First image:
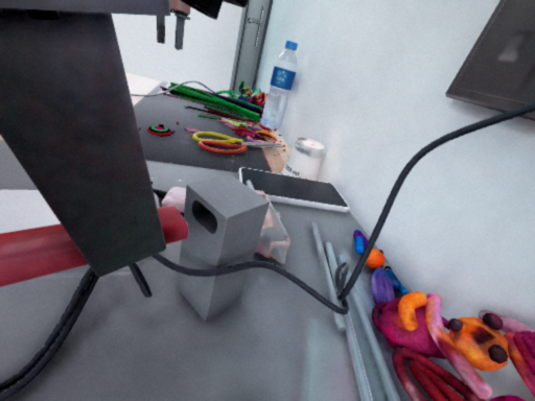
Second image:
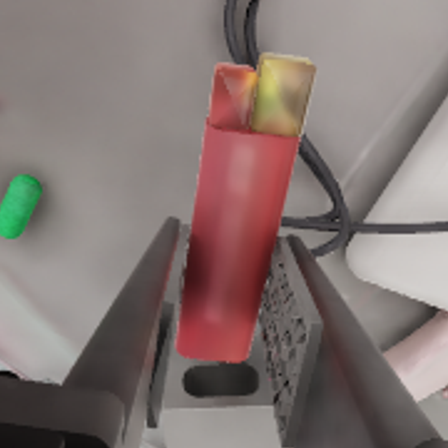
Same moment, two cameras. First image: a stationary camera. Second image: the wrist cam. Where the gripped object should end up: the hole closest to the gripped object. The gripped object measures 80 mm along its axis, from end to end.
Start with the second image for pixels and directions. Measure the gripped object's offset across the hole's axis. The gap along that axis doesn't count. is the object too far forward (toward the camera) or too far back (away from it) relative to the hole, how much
too far forward, 4.9 mm
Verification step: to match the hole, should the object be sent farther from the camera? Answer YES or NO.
YES
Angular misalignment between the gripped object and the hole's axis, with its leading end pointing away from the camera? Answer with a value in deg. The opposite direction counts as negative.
0
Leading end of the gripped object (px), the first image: [180, 221]
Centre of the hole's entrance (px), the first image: [204, 216]
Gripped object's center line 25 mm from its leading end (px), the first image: [125, 233]
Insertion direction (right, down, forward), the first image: [0.65, -0.24, 0.72]
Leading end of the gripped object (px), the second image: [211, 349]
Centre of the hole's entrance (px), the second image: [221, 380]
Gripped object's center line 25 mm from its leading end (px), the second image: [225, 277]
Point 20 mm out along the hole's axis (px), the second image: [220, 329]
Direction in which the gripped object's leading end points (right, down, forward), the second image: [-0.13, 0.85, 0.51]
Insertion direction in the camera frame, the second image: [0.03, 0.86, 0.52]
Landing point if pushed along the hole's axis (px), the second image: [213, 392]
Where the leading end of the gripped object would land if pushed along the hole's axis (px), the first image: [207, 212]
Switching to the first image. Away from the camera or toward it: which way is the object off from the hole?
toward
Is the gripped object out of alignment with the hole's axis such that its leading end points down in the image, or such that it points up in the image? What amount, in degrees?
7° down
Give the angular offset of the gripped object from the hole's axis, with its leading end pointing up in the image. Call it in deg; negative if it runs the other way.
-7
